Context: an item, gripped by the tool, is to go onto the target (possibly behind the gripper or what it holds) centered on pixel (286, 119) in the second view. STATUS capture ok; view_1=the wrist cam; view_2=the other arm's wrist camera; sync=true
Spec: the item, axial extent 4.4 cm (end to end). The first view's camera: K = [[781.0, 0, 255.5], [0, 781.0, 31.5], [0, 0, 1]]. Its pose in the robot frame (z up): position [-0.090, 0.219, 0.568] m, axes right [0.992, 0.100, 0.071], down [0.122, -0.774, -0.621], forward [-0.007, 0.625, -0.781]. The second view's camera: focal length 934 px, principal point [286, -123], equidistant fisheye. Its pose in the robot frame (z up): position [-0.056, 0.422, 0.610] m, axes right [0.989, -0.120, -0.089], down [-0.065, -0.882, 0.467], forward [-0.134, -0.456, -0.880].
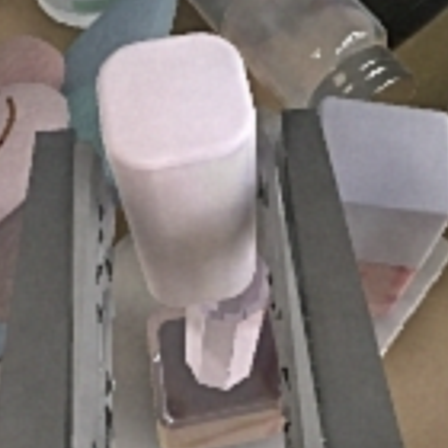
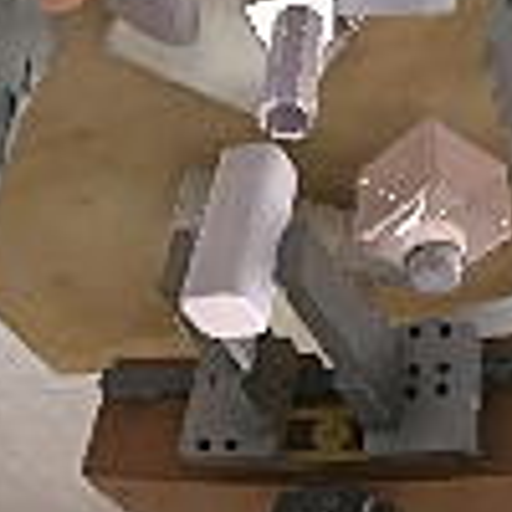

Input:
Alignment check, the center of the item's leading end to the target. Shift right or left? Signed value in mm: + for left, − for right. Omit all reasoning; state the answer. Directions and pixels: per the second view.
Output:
-5

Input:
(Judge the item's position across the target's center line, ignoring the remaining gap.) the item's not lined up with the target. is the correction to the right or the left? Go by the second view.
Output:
to the right

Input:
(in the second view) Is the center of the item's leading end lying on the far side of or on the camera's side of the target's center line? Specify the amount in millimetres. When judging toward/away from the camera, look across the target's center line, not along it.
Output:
Far side, 3 mm

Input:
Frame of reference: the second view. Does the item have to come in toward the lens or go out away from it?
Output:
in

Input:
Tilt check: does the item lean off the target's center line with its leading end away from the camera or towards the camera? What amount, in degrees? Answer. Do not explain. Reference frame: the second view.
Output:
Towards, 2.3°
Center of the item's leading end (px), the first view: [197, 251]
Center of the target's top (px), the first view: [229, 281]
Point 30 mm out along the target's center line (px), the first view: [239, 199]
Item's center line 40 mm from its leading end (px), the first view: [176, 110]
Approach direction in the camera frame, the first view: [-0.07, 0.62, 0.78]
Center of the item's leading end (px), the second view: [259, 166]
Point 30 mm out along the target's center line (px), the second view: [274, 209]
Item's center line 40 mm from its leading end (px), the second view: [225, 304]
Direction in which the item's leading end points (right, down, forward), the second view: [0.15, -0.49, 0.86]
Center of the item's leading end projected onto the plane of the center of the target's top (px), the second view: [266, 124]
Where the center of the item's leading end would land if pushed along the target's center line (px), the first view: [196, 287]

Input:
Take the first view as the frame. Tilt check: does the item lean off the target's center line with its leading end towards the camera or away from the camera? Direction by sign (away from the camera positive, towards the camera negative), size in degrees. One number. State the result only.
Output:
+1.2

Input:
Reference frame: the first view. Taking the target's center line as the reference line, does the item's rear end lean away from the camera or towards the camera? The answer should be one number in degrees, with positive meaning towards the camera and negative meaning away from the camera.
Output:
+1.2
